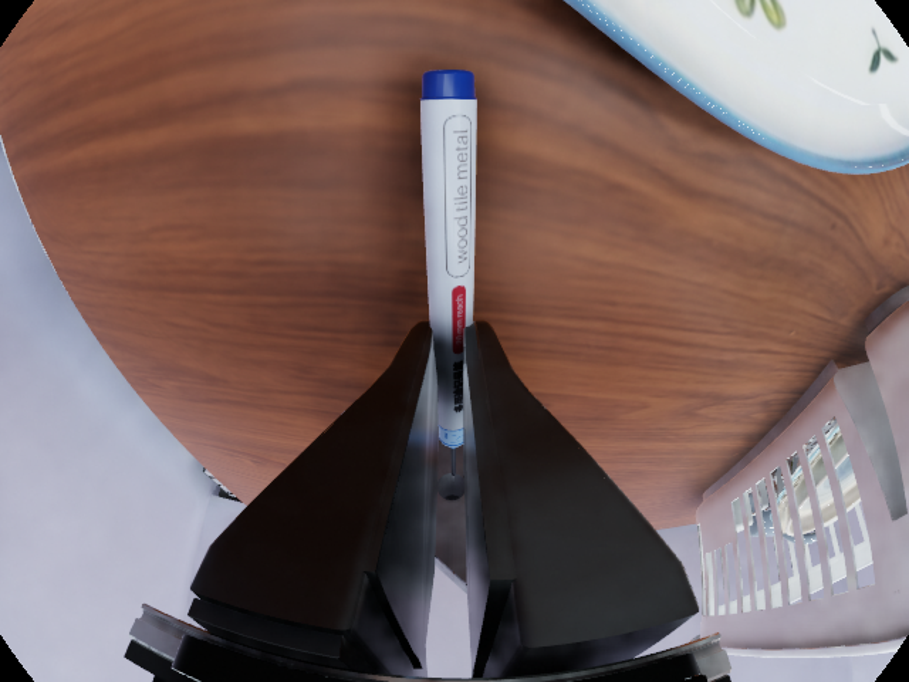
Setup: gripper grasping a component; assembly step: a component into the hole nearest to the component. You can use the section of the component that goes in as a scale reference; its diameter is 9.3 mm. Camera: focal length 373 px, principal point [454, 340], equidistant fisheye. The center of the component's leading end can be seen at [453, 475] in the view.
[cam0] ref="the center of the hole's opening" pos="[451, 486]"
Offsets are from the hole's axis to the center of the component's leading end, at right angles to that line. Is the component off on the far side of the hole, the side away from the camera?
Yes
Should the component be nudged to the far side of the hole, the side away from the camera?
No
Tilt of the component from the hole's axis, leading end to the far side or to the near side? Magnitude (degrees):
Near side, 12 degrees
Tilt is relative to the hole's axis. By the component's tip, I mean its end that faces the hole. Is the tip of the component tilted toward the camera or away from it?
toward
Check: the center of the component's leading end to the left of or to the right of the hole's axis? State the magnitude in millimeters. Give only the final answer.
Right, 0.9 mm
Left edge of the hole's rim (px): [436, 486]
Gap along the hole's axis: 2.5 mm
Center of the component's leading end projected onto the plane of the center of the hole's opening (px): [453, 477]
